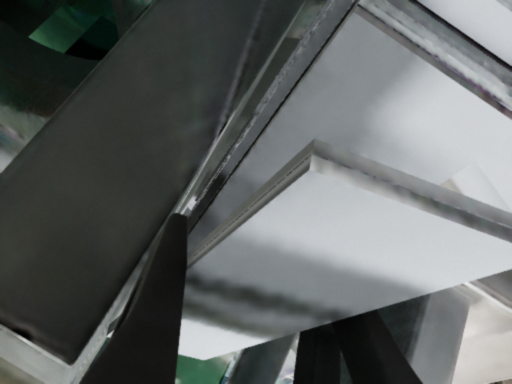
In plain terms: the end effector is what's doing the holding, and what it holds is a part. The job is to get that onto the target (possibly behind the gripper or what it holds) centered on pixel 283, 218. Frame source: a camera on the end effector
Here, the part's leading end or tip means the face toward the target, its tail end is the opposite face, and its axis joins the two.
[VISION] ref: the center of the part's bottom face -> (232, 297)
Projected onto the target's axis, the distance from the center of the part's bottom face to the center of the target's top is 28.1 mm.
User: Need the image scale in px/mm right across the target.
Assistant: 3.7
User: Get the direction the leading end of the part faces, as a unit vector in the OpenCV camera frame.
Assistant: [0.17, -0.89, 0.43]
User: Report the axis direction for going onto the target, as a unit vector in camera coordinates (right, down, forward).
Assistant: [0.41, -0.73, 0.54]
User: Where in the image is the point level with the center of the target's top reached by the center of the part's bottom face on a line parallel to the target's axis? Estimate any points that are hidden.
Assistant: (277, 210)
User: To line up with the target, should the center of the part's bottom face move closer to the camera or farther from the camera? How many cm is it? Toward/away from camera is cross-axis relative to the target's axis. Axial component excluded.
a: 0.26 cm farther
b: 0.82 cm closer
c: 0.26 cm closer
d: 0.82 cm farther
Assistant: a
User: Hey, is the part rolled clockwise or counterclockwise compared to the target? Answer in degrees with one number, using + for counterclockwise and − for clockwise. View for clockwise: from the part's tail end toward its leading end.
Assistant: -3
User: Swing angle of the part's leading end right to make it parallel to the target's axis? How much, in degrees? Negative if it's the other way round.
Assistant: +16
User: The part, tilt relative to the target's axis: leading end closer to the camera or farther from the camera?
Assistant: Closer
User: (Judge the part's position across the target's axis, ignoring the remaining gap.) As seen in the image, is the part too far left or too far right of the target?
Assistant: Too far left
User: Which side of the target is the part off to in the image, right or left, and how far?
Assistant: Left, 2.5 mm
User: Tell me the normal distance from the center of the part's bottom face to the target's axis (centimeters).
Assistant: 0.36 cm
